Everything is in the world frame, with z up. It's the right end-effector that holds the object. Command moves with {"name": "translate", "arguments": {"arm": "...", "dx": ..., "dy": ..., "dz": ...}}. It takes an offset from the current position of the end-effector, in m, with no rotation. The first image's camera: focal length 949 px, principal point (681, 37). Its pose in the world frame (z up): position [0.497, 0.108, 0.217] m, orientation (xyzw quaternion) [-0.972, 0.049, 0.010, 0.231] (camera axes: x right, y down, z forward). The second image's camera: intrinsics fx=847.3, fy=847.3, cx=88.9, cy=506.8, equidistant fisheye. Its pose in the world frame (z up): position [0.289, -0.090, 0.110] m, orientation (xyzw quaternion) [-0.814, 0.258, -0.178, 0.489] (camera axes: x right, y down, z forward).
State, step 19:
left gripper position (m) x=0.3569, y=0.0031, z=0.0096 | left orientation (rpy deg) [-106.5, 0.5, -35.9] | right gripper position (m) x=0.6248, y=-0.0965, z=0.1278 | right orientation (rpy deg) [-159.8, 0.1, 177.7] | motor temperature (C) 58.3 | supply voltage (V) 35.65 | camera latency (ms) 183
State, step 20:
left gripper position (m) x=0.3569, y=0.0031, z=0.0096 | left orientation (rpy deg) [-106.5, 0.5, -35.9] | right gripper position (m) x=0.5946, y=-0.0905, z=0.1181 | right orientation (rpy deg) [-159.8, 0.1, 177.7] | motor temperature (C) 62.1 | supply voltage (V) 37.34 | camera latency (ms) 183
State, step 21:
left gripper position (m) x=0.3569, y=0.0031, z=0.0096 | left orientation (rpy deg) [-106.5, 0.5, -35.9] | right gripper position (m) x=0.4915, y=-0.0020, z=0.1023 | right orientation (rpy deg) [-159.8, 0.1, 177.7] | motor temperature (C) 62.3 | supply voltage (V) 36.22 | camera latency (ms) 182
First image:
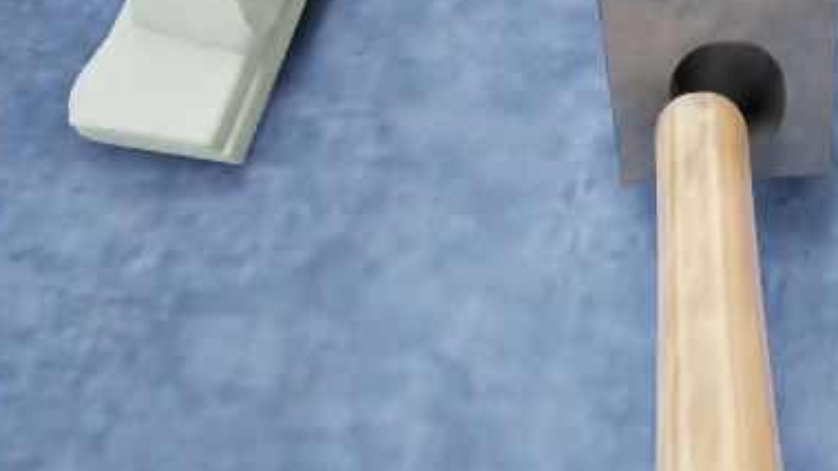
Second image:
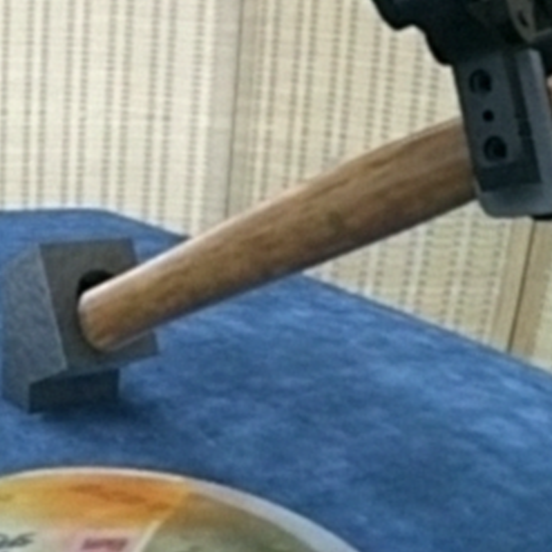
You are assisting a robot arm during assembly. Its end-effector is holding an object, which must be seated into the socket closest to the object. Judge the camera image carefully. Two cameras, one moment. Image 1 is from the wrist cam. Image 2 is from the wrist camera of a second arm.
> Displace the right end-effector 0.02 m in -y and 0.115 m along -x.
{"name": "translate", "arguments": {"arm": "right", "dx": -0.1150, "dy": -0.0200, "dz": 0.0000}}
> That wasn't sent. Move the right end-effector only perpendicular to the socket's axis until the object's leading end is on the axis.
{"name": "translate", "arguments": {"arm": "right", "dx": 0.0064, "dy": 0.0031, "dz": 0.0064}}
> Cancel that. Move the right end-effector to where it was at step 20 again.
{"name": "translate", "arguments": {"arm": "right", "dx": 0.1031, "dy": -0.0885, "dz": 0.0158}}
